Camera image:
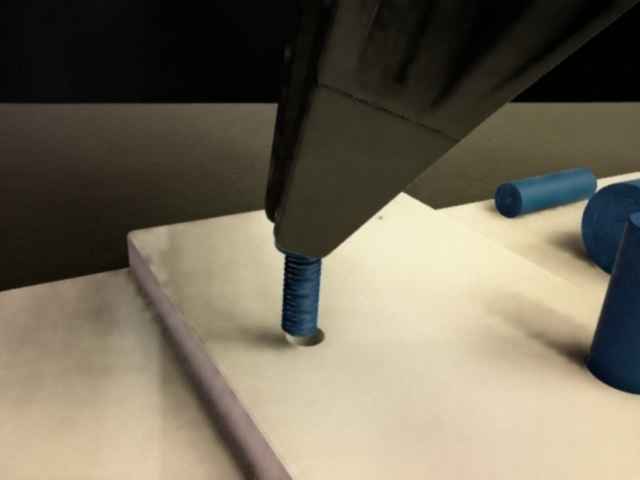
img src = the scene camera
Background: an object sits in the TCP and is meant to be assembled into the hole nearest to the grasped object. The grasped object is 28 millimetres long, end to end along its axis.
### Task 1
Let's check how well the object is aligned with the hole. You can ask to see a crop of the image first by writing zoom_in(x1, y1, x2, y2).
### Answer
zoom_in(200, 240, 380, 420)
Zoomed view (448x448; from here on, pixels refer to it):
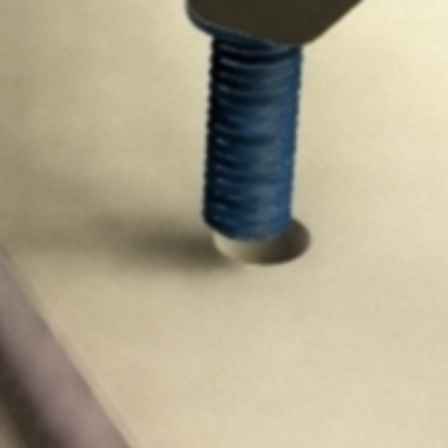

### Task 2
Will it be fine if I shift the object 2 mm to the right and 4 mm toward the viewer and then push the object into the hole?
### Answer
Not yet. That move goes the wrong way. Shift the object 2 mm to the right and 4 mm away from the viewer. Then slide it straight in.

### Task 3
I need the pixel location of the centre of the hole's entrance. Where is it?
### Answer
(261, 236)

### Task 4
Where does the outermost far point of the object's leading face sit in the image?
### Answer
(247, 196)

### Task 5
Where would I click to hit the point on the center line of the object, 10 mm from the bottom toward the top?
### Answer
(252, 122)

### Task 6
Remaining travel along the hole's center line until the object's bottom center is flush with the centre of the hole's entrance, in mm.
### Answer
5 mm

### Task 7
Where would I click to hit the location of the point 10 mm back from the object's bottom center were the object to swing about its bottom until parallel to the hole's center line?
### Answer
(250, 123)

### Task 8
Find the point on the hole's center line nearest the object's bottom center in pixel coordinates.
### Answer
(263, 194)

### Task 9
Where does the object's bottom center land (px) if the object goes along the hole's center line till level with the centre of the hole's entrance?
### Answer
(244, 261)
